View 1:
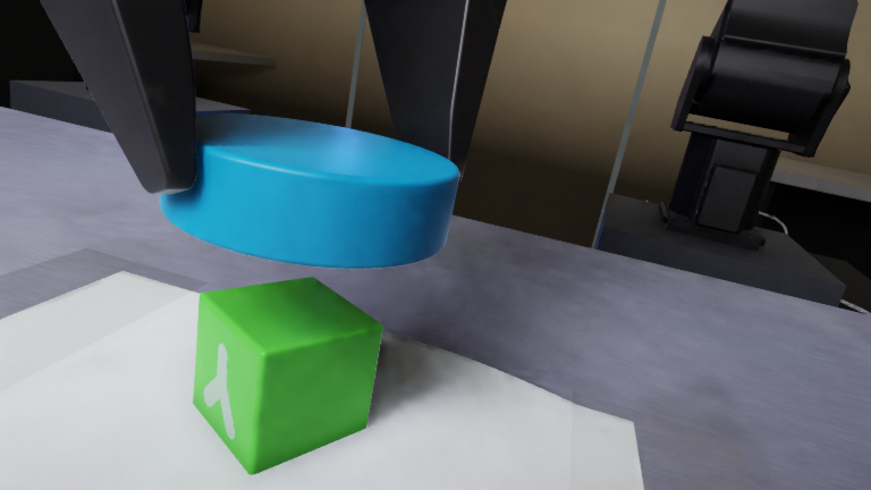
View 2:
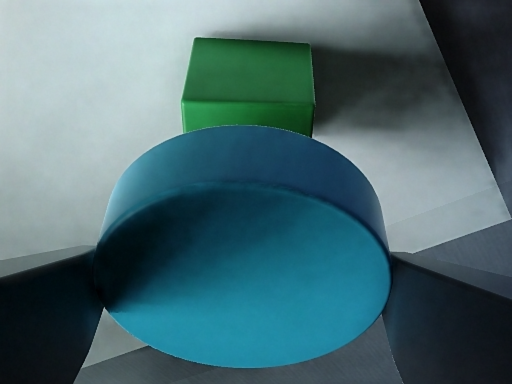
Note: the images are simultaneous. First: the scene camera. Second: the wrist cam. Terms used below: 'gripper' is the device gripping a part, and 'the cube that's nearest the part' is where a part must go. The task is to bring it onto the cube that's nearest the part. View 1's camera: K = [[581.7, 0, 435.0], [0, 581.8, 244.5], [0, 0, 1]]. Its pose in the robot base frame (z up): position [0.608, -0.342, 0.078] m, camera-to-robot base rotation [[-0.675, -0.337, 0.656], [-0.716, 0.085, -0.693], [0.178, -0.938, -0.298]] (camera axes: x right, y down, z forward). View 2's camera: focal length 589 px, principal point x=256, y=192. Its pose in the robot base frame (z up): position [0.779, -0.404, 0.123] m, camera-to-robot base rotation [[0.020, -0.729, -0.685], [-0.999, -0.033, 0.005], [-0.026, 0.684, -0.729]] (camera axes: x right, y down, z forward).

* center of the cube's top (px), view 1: x=292, y=308
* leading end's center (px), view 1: x=311, y=217
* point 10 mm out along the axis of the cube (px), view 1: x=297, y=261
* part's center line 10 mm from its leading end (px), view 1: x=317, y=165
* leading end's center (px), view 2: x=245, y=231
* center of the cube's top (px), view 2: x=247, y=155
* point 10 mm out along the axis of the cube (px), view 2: x=245, y=187
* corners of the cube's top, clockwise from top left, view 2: x=178, y=100, x=317, y=104, x=306, y=203, x=187, y=200
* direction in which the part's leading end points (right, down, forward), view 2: [0.02, -0.69, 0.72]
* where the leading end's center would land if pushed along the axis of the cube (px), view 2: x=248, y=164
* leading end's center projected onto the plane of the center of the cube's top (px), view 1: x=299, y=312
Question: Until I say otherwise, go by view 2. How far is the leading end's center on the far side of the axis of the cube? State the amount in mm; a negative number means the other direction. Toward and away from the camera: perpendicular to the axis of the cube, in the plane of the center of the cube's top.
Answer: 2.3
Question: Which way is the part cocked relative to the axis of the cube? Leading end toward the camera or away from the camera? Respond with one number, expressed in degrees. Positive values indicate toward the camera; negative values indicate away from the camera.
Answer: 0
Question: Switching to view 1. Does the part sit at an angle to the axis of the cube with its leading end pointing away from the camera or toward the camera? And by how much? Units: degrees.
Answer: 0°
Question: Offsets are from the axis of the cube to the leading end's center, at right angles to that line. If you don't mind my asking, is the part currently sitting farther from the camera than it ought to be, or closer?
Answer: closer
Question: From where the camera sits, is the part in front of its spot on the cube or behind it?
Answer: in front
